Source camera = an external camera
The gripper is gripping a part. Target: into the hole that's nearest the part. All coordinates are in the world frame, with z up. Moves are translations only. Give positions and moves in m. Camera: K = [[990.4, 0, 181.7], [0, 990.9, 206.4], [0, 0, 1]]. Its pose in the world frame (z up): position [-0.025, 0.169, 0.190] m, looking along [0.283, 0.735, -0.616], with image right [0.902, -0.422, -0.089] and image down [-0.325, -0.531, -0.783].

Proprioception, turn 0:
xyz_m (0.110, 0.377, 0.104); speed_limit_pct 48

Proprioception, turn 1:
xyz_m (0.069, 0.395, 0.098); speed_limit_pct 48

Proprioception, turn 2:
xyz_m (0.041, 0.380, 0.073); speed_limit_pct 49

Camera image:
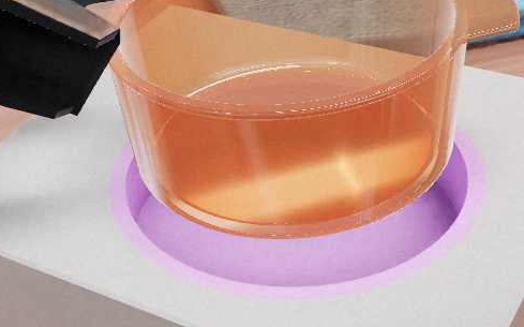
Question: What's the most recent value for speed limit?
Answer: 49%
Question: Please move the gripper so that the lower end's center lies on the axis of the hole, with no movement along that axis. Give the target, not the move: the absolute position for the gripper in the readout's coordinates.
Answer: (0.036, 0.371, 0.073)
